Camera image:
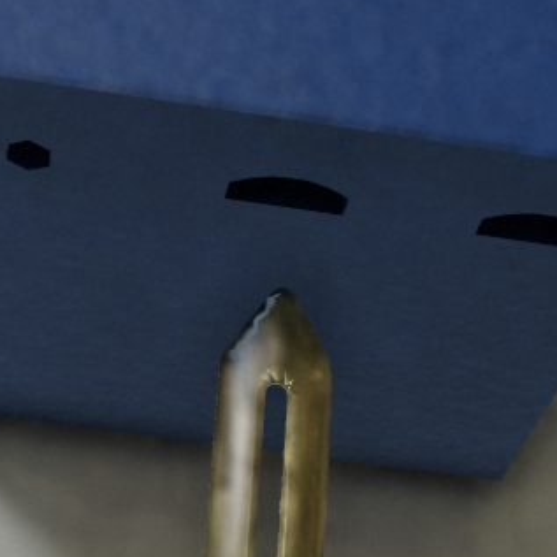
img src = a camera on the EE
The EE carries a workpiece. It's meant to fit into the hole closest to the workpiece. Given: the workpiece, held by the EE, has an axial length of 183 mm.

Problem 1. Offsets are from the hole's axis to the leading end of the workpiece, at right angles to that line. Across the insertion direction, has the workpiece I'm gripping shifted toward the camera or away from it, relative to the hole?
It has shifted away from the camera.
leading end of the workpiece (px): [283, 289]
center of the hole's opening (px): [288, 192]
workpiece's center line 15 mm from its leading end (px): [272, 446]
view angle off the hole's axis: 55°
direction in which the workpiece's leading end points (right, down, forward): [0.07, -0.95, 0.31]
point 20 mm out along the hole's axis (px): [271, 401]
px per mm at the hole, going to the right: 11.7
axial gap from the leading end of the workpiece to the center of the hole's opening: 7.7 mm
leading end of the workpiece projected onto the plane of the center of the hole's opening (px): [290, 212]
